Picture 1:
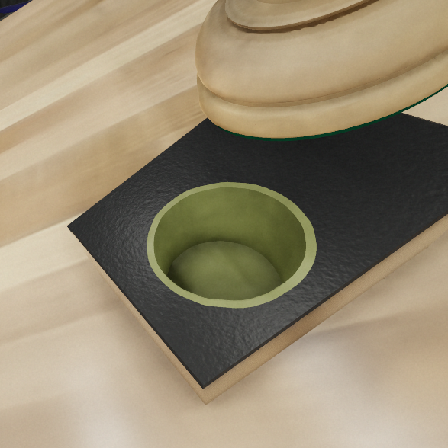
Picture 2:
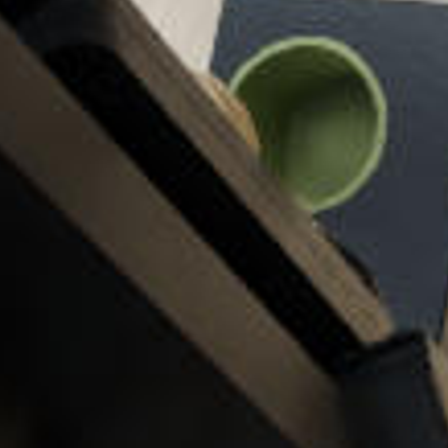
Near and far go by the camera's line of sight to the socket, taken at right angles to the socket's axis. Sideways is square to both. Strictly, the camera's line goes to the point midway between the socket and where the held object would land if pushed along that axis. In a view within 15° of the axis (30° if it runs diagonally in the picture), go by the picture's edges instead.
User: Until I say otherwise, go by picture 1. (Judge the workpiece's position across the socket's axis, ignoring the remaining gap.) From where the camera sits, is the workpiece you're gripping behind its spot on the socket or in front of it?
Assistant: Behind

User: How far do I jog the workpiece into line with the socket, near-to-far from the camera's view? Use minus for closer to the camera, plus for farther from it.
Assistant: -8 mm

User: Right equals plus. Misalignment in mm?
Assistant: 10 mm

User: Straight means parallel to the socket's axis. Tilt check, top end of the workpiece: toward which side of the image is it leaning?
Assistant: Left

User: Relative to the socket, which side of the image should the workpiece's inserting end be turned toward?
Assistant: Left
